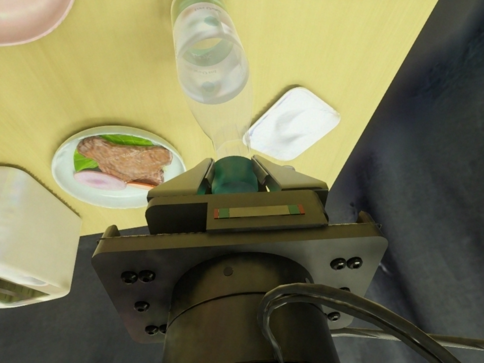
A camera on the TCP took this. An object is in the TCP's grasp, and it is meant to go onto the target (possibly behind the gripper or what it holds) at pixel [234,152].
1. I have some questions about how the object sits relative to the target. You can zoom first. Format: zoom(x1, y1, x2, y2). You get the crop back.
zoom(180, 130, 280, 230)
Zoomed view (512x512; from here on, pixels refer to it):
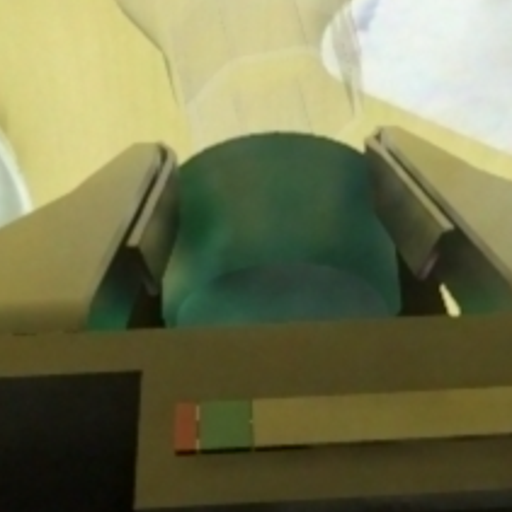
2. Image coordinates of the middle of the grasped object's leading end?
(277, 209)
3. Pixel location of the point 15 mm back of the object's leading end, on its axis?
(281, 300)
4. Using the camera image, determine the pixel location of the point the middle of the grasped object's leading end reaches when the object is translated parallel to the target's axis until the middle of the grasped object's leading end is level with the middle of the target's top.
(266, 165)
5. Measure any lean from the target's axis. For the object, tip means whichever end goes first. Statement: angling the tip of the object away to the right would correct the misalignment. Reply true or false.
false
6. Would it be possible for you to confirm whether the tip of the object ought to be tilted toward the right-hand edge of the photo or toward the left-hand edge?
It ought to be tilted toward the left-hand edge.
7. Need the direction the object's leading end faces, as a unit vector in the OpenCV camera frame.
[-0.05, -0.81, 0.59]
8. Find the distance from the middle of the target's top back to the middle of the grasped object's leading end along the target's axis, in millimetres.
7.8 mm
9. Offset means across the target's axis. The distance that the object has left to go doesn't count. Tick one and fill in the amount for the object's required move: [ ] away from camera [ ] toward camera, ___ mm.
Toward camera, 10.3 mm
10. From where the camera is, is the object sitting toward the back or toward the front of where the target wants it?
back
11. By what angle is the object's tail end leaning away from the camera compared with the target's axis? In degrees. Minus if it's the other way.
-2
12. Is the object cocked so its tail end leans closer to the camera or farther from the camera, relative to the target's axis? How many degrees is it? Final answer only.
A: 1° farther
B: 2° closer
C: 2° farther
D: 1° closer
B
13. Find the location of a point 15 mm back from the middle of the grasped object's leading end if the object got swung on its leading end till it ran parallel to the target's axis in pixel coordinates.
(299, 299)
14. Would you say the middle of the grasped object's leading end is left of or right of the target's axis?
left
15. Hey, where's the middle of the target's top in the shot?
(278, 112)
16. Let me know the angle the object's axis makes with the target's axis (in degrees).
9°
